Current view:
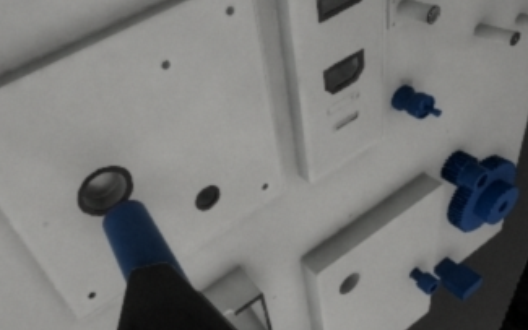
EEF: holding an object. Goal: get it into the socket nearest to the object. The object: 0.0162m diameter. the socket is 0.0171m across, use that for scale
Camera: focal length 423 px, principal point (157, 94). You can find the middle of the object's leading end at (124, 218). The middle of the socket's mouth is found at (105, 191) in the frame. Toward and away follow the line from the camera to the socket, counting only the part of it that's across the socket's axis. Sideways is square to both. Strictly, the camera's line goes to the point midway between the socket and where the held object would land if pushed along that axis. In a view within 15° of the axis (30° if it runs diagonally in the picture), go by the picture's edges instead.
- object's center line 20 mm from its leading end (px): (146, 261)
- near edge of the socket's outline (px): (96, 176)
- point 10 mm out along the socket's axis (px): (115, 208)
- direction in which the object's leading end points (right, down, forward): [-0.39, -0.40, 0.83]
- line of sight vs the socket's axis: 41°
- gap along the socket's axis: 16.6 mm
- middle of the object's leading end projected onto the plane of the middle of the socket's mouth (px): (108, 190)
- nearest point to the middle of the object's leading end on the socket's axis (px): (122, 219)
